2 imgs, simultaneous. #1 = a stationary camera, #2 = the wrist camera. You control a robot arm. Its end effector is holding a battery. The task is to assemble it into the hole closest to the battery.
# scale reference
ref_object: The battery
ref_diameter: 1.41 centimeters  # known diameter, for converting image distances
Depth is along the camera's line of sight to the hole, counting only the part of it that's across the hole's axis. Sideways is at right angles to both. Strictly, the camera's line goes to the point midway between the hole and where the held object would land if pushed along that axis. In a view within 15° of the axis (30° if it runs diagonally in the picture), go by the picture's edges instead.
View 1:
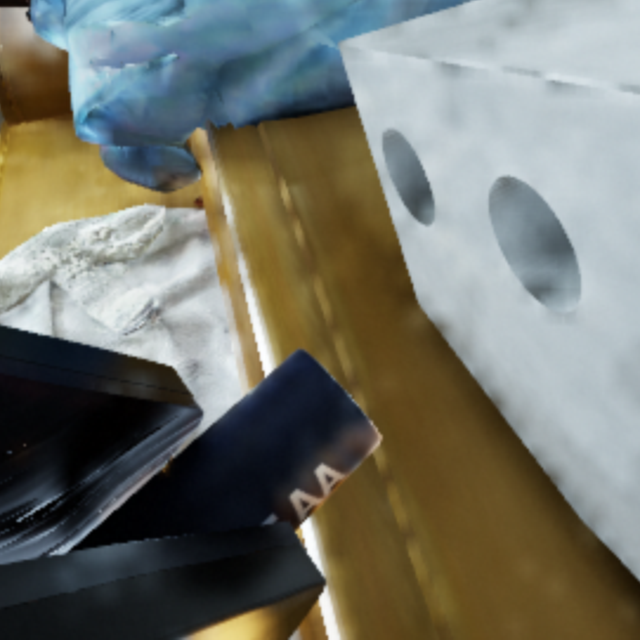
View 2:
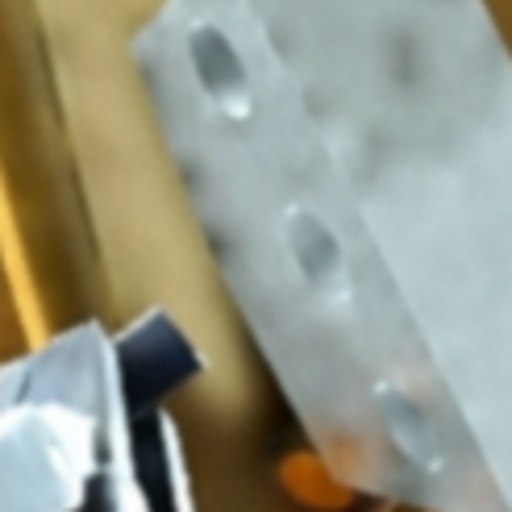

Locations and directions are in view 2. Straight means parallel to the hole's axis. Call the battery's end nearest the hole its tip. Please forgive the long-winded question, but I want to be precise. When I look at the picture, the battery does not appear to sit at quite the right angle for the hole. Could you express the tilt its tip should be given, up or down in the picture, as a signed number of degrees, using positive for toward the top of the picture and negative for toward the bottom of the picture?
-6°
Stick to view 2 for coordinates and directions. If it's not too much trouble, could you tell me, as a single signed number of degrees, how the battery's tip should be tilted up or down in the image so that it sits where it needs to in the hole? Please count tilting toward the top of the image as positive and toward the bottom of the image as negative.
-6°
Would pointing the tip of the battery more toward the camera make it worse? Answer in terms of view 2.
Yes
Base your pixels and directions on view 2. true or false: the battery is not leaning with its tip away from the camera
true
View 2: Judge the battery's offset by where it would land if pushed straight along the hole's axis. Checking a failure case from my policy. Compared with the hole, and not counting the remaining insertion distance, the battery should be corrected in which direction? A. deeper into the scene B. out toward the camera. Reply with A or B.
B
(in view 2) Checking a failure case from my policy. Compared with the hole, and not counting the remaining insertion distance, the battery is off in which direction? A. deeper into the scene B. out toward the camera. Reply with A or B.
A
